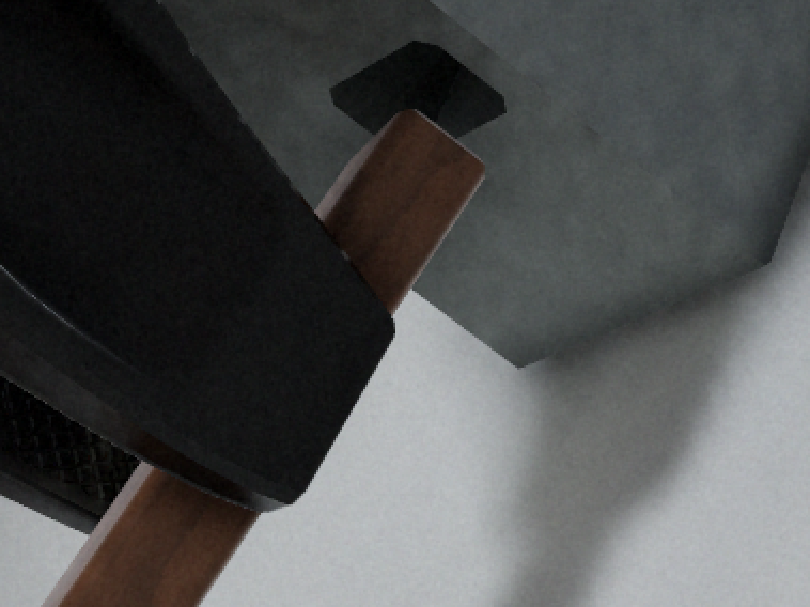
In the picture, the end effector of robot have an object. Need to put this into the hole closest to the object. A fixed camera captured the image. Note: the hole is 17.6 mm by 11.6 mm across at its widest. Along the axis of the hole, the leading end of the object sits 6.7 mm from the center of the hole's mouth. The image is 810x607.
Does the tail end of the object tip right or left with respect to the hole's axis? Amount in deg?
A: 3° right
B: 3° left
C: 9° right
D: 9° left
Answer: D
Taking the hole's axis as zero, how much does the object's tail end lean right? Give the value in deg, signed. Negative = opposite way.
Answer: -9
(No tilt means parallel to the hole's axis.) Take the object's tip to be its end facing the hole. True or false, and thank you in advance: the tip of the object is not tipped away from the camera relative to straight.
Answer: True
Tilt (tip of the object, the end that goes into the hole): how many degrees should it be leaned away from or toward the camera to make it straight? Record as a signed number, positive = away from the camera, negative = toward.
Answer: 4°
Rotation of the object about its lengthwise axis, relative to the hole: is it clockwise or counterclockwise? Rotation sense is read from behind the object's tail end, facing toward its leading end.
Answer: Counterclockwise
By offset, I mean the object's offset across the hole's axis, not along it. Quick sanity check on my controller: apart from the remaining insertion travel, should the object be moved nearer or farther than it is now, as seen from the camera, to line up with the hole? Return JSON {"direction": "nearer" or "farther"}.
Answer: {"direction": "farther"}
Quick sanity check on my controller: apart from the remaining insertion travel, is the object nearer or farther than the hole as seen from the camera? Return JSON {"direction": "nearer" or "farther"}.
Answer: {"direction": "nearer"}
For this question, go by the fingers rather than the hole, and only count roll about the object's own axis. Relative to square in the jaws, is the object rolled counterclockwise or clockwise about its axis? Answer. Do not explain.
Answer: Counterclockwise
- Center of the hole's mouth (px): [416, 100]
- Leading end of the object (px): [423, 158]
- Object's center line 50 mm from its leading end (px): [140, 573]
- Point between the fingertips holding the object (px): [272, 433]
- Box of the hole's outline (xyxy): [319, 34, 516, 163]
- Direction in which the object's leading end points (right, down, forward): [0.50, -0.75, 0.43]
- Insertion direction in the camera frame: [0.34, -0.80, 0.49]
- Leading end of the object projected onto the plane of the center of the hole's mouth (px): [447, 104]
